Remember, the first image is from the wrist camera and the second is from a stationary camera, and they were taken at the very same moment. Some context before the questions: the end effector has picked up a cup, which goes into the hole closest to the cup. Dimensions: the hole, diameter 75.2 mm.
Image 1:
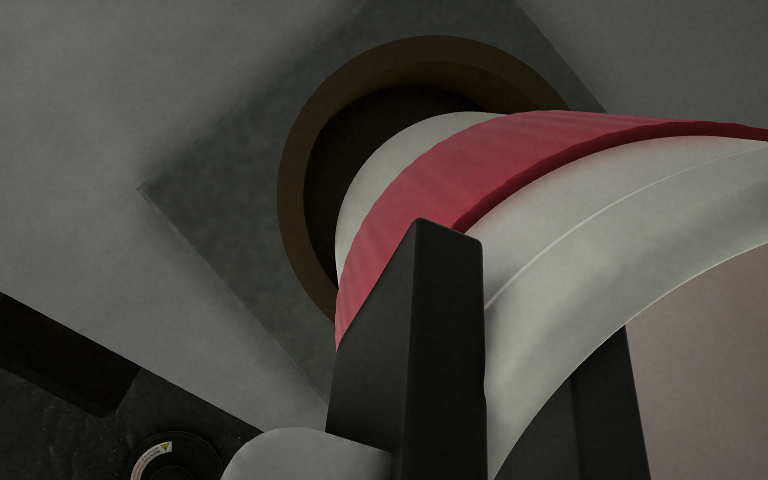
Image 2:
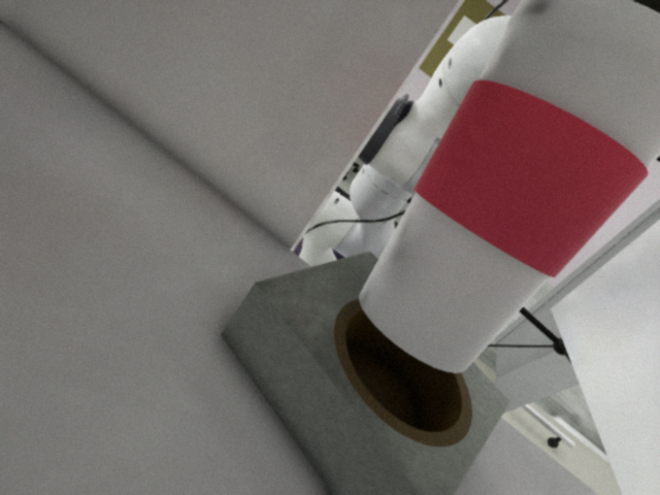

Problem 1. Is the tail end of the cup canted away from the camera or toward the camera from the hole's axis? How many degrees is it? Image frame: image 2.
11° away

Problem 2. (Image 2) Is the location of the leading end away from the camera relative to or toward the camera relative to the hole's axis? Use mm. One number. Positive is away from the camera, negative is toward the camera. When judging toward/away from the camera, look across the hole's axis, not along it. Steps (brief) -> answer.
Image 2: leading end at (412, 328), hole at (405, 363)
Image 1: leading end at (465, 242), hole at (441, 198)
Let g be the gap along the axis, d the offset away from image 2's camera, and s the offset downward in image 2
s ≈ -10.8 mm
In image 2 it looks 15.8 mm out along the axis: 0.83 g + 0.56 d + 0.01 s = 15.8
In image 1 it looks 2.5 mm out along the axis: 0.23 g - 0.86 d - 0.46 s = 2.5
Solving: g = 14.6 mm, d = 6.8 mm
Answer: 6.8

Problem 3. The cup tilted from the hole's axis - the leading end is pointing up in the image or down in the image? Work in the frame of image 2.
Down
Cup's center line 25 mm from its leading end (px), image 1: (489, 267)
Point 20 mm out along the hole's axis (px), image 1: (459, 192)
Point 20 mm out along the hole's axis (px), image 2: (428, 341)
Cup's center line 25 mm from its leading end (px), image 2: (438, 291)
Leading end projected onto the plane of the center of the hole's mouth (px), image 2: (396, 343)
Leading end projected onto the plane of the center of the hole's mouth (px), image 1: (451, 243)

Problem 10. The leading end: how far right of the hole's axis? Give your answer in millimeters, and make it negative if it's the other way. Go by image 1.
2.9

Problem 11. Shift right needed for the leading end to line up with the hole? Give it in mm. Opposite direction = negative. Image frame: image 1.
-2.9
